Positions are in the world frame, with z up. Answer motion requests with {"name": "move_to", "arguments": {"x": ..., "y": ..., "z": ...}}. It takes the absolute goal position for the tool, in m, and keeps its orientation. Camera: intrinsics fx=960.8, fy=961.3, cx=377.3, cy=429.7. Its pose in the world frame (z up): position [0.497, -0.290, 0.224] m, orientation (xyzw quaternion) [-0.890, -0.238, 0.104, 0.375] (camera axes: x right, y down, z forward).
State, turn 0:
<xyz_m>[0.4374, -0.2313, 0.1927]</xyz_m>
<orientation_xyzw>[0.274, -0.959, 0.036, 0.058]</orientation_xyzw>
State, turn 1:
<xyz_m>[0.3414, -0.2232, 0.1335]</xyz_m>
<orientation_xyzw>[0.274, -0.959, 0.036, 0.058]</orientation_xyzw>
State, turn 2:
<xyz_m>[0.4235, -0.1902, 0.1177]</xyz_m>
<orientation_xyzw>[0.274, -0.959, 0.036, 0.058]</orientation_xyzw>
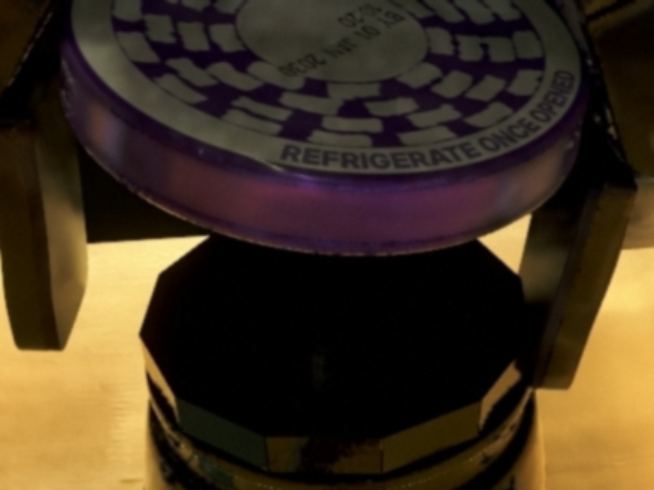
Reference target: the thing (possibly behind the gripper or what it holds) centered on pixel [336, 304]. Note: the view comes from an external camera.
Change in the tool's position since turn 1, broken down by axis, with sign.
[0.0821, 0.0330, -0.0158]
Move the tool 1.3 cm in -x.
{"name": "move_to", "arguments": {"x": 0.4105, "y": -0.1902, "z": 0.1177}}
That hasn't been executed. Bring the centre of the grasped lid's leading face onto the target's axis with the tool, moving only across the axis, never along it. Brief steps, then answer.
Now at [0.4235, -0.1902, 0.1177]
Move by [0.0008, -0.0014, 0.0000]
x: 0.4235 + 0.0008 = 0.4243
y: -0.1902 - 0.0014 = -0.1916
z: 0.1177 + 0.0000 = 0.1177
Answer: {"name": "move_to", "arguments": {"x": 0.4243, "y": -0.1916, "z": 0.1177}}
